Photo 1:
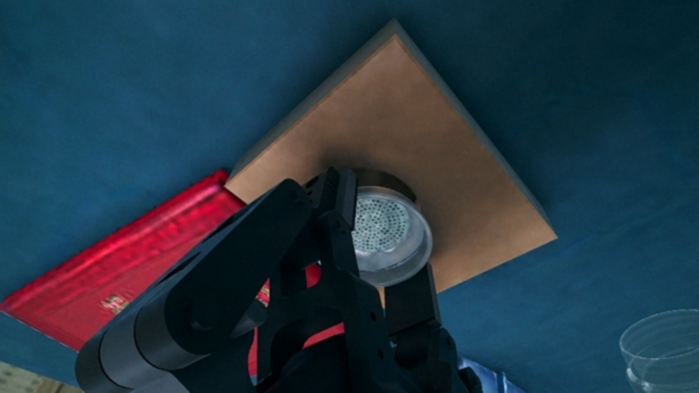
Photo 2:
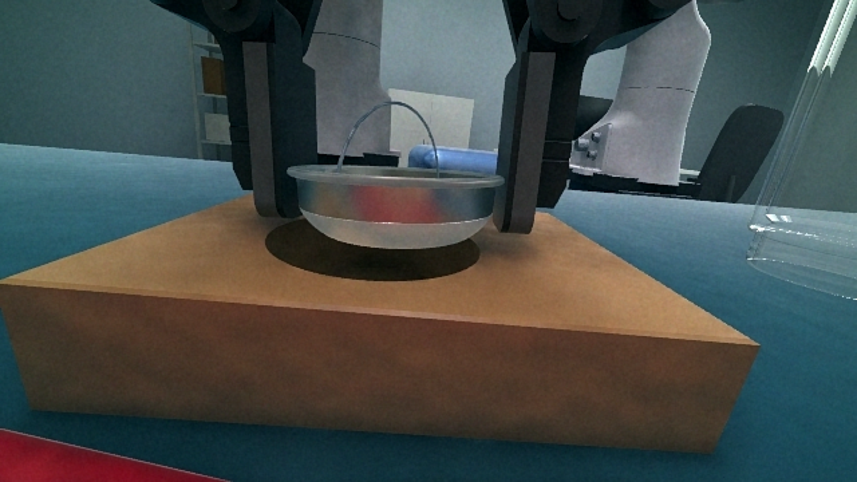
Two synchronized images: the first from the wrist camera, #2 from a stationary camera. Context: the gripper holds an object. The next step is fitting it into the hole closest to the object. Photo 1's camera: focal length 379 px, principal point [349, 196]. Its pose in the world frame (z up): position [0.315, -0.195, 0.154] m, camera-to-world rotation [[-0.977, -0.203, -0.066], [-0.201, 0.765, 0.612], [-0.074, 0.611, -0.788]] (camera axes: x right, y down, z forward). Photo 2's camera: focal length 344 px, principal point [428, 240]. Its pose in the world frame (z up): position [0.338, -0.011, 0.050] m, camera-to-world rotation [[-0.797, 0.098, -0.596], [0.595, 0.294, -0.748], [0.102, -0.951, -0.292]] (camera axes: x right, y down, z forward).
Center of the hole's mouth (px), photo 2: [378, 238]
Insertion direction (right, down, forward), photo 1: [0.07, -0.61, 0.79]
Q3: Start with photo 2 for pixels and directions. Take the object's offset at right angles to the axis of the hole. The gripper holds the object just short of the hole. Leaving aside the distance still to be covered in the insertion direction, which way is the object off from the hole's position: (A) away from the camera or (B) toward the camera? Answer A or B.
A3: A
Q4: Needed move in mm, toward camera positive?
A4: 1.1 mm
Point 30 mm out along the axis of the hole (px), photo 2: [385, 114]
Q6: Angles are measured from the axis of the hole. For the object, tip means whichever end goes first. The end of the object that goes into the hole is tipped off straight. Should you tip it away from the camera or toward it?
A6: away
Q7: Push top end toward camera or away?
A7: toward
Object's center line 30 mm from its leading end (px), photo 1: [369, 270]
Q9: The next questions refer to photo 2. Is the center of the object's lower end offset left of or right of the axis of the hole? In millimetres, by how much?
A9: Right, 4.8 mm
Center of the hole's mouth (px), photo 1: [362, 215]
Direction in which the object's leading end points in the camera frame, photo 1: [0.07, -0.55, 0.83]
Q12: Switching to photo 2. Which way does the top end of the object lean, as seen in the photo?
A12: Left
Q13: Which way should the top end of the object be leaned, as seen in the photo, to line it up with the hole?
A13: Right
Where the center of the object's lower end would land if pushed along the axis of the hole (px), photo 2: [396, 238]
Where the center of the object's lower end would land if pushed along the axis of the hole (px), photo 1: [371, 220]
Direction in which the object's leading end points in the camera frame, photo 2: [-0.05, 0.97, 0.24]
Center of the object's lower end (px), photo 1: [371, 223]
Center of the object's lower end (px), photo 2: [397, 231]
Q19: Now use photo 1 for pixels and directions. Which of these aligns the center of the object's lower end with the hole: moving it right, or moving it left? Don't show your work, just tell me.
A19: Left
